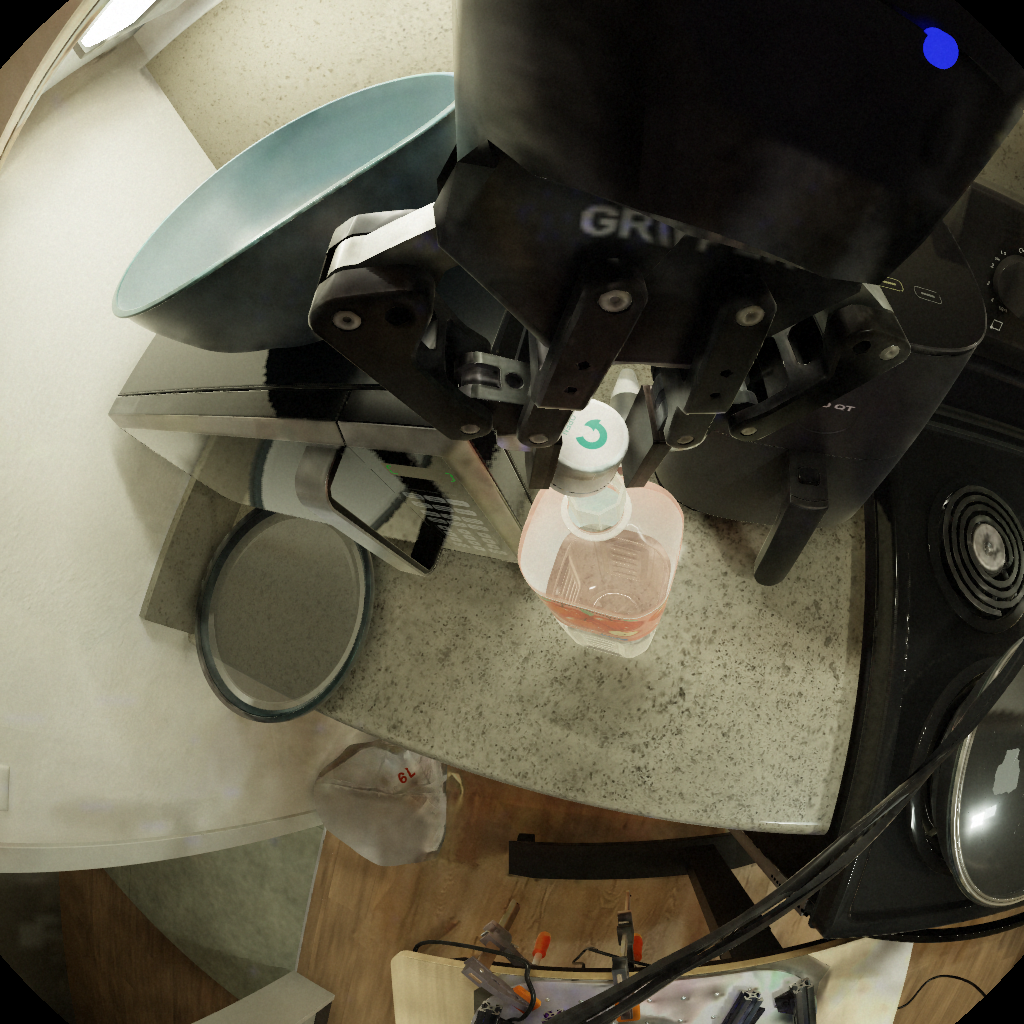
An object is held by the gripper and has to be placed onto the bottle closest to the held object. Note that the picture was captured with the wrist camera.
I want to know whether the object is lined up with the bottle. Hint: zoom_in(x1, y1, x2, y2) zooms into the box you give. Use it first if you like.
zoom_in(500, 420, 640, 560)
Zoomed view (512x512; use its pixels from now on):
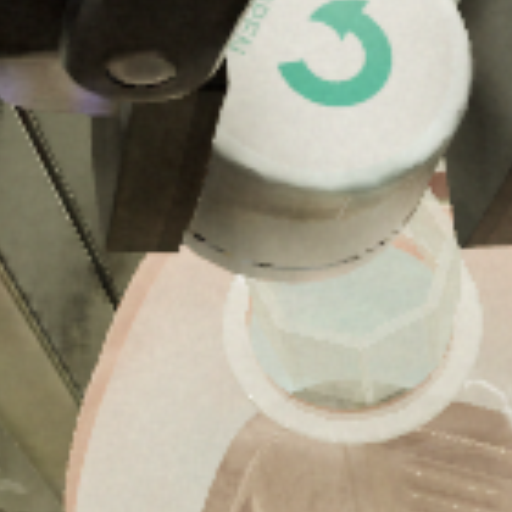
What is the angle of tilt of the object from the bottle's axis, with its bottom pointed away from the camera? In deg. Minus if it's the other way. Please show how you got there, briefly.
Bottom at (280, 150)
20 mm back along its center line: (312, 61)
If it were straight, that would be at (257, 47)
The difference has a component of 20.0 px nearer to the camera
At about 8.87 px/mm, that's 20.0 / 8.87 = 2.3 mm
Its top leans asin(2.3 / 20) = 7° that way, so its bottom points further from the camera
Final answer: +7
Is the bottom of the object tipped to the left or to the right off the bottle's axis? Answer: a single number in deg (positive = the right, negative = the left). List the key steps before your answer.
Bottom at (280, 150)
20 mm back along its center line: (312, 61)
If it were straight, that would be at (257, 47)
The difference has a component of 51.5 px to the right
At about 10.56 px/mm, that's 51.5 / 10.56 = 4.9 mm
Its top leans asin(4.9 / 20) = 14° that way, so its bottom points to the left
Final answer: -14
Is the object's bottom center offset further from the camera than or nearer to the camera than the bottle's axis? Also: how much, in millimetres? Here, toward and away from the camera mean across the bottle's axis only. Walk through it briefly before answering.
Bottom at (280, 150), bottle at (350, 248)
Gap along the axis ≈ 20.2 mm
Pushed straight on, it lands at (299, 235)
Its miss has a component of 21.7 px further from the camera
Scale that way ≈ 7.8 px/mm
Offset = 21.7 / 7.8 = 2.8 mm
Final answer: 2.8 mm further
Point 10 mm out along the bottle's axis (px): (343, 208)
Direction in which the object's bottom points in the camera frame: [-0.02, 0.32, 0.95]
